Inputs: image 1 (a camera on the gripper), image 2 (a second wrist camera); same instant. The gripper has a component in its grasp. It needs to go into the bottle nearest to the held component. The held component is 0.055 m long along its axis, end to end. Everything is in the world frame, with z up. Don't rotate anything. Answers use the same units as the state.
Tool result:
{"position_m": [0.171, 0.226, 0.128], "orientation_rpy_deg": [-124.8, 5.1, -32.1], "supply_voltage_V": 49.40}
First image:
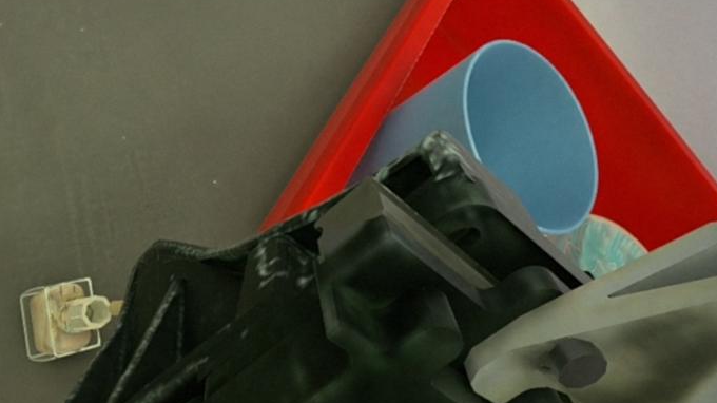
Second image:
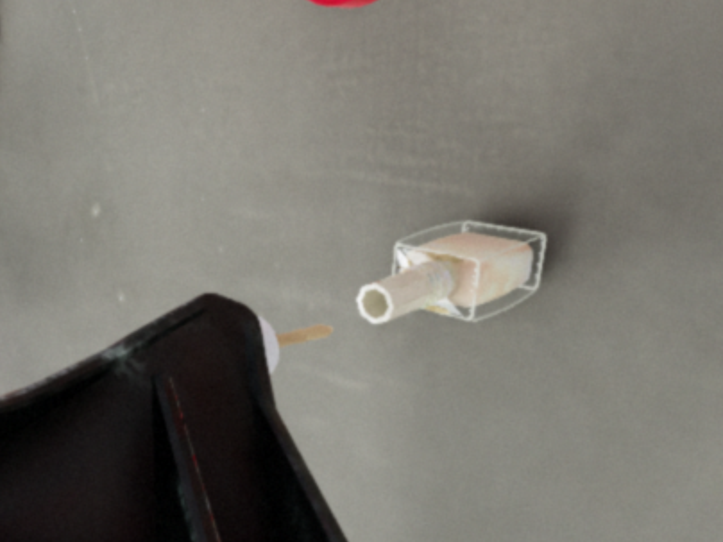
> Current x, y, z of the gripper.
[0.171, 0.226, 0.128]
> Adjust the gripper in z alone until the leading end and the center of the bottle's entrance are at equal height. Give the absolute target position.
[0.171, 0.226, 0.110]
